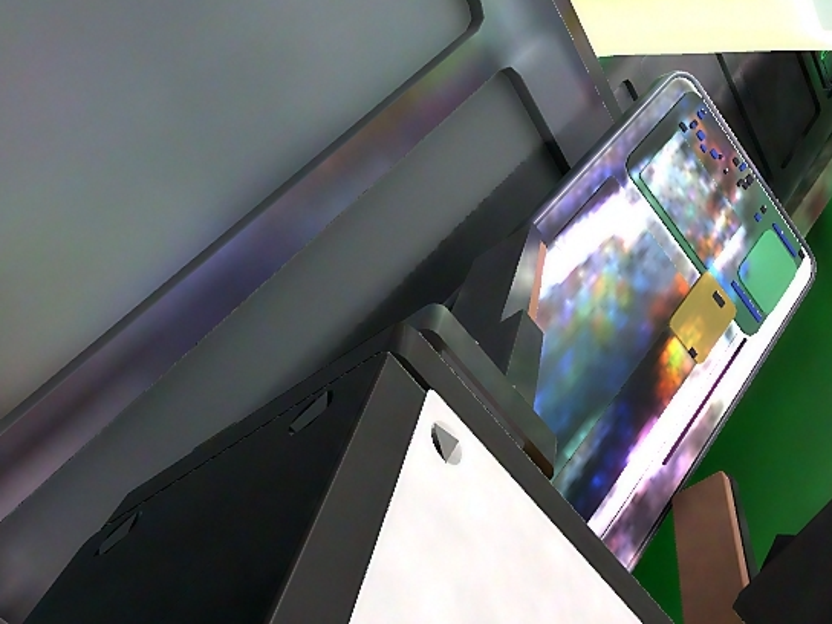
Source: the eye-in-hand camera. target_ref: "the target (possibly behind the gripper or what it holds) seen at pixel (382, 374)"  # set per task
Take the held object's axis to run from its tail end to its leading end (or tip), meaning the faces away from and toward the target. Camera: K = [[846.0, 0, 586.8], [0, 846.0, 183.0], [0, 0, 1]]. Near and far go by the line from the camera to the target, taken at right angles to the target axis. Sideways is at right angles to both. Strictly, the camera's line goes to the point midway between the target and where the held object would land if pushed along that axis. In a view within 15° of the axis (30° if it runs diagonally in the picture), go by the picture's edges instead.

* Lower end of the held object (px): (578, 379)
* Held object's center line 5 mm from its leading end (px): (590, 380)
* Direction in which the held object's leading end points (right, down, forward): [-0.58, 0.14, 0.80]
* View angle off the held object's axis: 35°
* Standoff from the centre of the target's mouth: 46.6 mm
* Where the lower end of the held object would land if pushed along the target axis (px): (461, 347)
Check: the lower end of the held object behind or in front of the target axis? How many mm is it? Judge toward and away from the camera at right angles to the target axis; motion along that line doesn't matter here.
Behind, 22.9 mm
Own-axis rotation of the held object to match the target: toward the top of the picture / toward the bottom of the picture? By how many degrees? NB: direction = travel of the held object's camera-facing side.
0°
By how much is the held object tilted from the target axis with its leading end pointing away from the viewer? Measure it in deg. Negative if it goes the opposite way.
13
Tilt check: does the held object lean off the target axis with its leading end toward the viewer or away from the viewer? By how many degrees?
Away, 13°
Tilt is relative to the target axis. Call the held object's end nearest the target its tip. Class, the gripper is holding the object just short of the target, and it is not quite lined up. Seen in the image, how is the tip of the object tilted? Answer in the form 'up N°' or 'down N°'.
down 6°
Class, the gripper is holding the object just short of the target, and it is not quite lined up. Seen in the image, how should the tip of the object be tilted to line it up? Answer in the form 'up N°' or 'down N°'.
up 6°
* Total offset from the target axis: 26.3 mm
